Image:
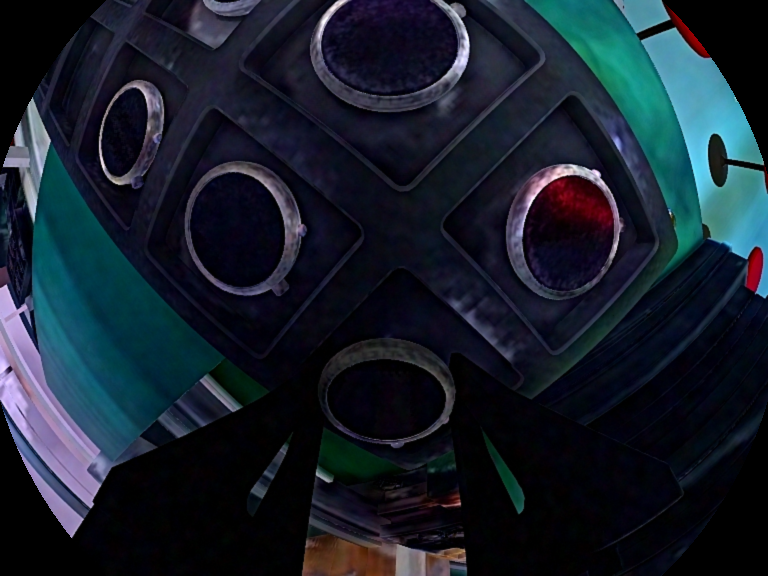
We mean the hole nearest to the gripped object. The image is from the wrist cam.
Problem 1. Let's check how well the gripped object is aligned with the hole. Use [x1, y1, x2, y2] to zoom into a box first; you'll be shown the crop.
[130, 80, 590, 540]
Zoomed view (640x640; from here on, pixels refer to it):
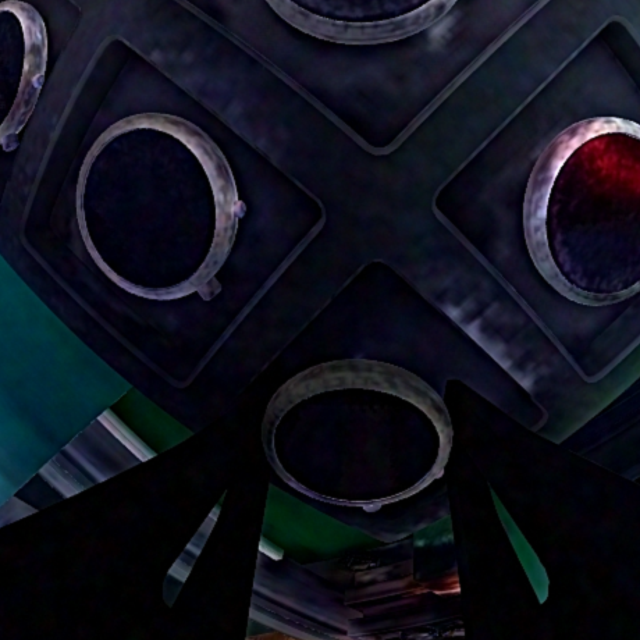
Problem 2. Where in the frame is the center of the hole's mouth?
(385, 426)
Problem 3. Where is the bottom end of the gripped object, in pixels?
(357, 431)
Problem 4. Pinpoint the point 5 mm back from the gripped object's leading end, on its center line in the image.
(356, 445)
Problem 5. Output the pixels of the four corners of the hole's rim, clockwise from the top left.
(376, 252), (552, 418), (389, 522), (215, 417)
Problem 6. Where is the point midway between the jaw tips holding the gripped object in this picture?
(357, 405)
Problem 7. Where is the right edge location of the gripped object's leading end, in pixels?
(446, 430)
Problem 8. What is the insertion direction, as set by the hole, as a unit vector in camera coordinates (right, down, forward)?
[0.06, -0.38, 0.92]
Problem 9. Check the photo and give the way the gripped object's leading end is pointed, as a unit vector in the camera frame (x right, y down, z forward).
[0.04, -0.37, 0.93]
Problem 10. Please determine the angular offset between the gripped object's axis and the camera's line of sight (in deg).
43
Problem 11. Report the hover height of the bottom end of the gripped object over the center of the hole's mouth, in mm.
2.1
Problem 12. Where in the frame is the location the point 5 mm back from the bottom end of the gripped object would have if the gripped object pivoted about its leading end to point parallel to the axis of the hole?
(356, 445)
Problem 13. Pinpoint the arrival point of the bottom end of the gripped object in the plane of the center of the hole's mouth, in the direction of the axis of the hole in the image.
(357, 425)
